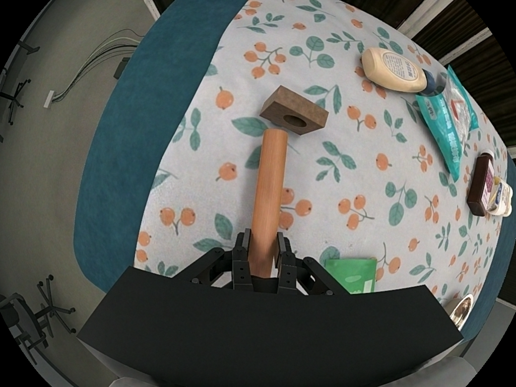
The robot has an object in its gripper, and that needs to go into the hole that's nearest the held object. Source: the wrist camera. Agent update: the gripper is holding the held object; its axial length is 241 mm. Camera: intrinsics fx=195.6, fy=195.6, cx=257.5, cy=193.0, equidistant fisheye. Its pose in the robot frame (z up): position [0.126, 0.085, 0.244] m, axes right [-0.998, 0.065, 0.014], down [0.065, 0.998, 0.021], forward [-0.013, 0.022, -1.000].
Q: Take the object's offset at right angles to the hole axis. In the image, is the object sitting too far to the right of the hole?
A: No
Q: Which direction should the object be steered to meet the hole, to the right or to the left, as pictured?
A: It should be steered to the right.
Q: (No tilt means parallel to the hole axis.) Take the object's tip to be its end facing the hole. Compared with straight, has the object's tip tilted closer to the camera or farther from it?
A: Farther from the camera.
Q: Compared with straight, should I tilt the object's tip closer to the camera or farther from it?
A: Closer to the camera.
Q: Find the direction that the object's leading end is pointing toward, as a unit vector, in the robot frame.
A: [-0.19, -0.98, -0.04]
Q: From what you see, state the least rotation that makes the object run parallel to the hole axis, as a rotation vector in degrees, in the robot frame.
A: [-2, 1, -13]
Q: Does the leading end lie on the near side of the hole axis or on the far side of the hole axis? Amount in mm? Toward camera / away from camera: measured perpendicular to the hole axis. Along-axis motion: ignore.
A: Can't tell exactly from this view: probably between 8 mm to the near side and 5 mm to the far side. I'd look again from closer, or from another side.
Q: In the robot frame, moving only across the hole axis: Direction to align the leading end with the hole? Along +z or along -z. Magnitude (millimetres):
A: Hard to tell from this view: probably between 5 mm -z and 7 mm +z. I'd look again from closer, or from another side.
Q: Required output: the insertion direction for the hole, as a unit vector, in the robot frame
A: [-0.40, -0.91, 0.00]
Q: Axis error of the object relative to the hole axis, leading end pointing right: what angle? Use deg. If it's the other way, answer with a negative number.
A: -13
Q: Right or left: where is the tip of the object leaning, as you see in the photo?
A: left
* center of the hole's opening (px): (294, 121)
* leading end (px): (276, 132)
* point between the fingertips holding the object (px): (262, 240)
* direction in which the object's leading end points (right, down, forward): [0.12, -0.99, 0.02]
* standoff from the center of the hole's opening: 19 mm
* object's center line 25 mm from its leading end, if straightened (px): (268, 153)
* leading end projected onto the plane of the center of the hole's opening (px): (281, 117)
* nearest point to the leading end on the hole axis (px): (289, 136)
